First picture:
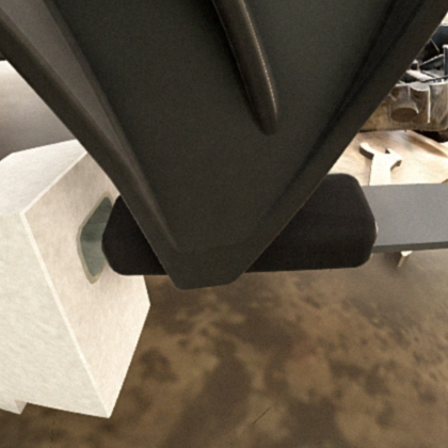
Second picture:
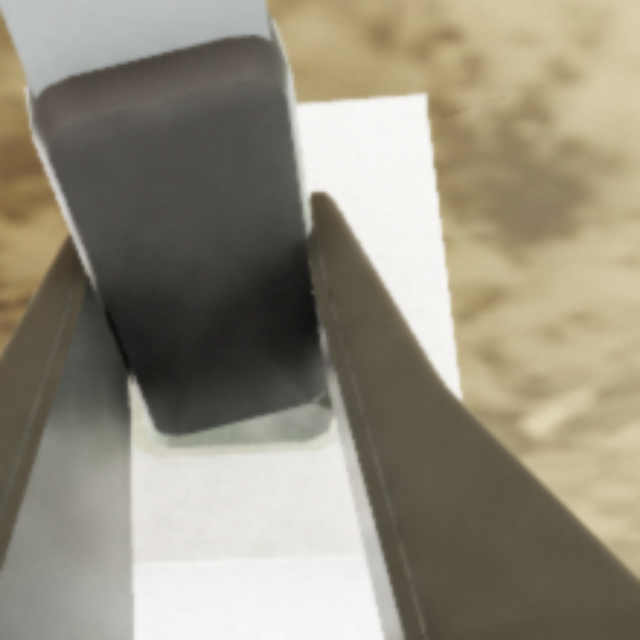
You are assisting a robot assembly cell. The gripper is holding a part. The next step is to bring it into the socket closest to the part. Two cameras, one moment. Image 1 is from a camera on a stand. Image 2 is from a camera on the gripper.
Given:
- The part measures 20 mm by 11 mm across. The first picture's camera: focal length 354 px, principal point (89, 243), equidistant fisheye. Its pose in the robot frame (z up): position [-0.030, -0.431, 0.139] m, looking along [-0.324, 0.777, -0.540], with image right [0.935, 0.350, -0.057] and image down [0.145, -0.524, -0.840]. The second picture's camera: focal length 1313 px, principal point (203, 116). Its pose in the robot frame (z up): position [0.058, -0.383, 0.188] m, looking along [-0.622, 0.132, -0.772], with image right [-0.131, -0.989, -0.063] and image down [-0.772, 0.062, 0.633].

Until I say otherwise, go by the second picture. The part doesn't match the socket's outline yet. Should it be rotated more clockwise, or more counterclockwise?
It should be rotated more clockwise.

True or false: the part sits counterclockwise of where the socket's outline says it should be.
True.

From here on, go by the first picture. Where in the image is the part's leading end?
(112, 232)

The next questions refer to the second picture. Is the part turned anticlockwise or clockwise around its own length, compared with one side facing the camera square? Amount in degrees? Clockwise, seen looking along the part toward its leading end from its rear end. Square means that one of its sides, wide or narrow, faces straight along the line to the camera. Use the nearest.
1° clockwise

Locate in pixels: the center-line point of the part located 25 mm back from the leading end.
(205, 264)

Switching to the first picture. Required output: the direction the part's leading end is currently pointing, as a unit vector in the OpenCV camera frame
[-0.90, 0.05, 0.44]

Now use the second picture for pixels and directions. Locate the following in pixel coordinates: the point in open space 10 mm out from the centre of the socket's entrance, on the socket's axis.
(226, 350)

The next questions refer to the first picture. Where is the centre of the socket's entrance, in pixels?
(101, 234)

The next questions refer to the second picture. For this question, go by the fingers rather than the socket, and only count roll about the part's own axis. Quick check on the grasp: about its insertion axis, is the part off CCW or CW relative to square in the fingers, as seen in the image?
CCW

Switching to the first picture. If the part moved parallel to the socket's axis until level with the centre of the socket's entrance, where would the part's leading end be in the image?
(100, 232)

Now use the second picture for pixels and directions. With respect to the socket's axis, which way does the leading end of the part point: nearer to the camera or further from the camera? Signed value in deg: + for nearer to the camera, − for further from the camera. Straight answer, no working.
0

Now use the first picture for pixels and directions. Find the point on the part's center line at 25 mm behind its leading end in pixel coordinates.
(223, 225)

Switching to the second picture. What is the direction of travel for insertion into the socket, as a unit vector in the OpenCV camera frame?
[0.14, 0.61, 0.78]

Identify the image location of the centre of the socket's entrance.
(238, 393)

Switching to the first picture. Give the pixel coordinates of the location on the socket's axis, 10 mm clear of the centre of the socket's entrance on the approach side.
(142, 231)

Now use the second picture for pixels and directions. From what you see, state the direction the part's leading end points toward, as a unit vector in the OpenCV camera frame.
[0.14, 0.61, 0.78]

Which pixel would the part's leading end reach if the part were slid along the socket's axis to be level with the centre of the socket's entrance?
(240, 397)

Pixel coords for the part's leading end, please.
(237, 385)
